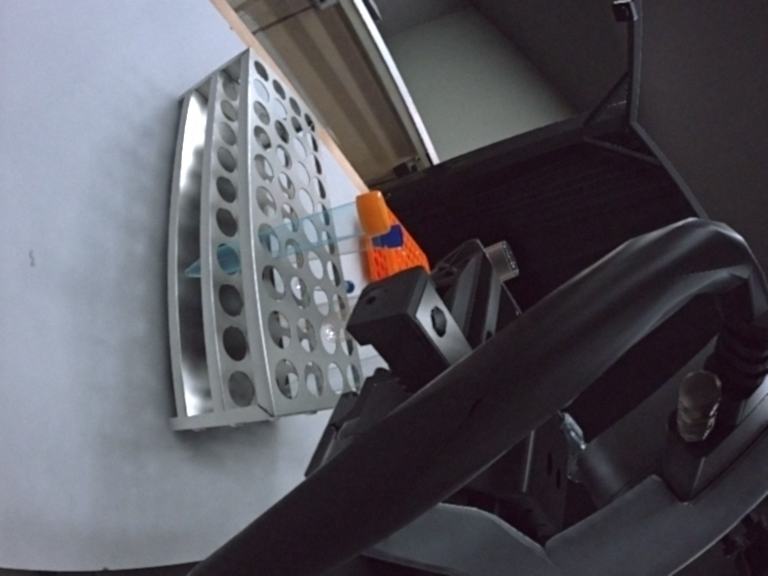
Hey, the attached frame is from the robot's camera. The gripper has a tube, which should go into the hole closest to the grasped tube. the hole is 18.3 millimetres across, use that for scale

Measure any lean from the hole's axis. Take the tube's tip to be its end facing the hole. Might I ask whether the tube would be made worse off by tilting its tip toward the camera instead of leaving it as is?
No

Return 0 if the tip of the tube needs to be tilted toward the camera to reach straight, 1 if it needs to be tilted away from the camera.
0

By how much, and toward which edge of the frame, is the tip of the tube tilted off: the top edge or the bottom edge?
5° toward the bottom edge

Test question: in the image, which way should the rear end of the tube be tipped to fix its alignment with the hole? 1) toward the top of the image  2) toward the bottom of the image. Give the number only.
2

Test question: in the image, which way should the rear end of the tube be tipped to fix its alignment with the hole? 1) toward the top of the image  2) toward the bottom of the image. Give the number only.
2

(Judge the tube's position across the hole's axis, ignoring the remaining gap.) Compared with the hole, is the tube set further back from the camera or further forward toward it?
Further back

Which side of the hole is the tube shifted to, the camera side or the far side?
The far side, 2.8 mm.

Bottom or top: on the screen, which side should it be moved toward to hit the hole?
top
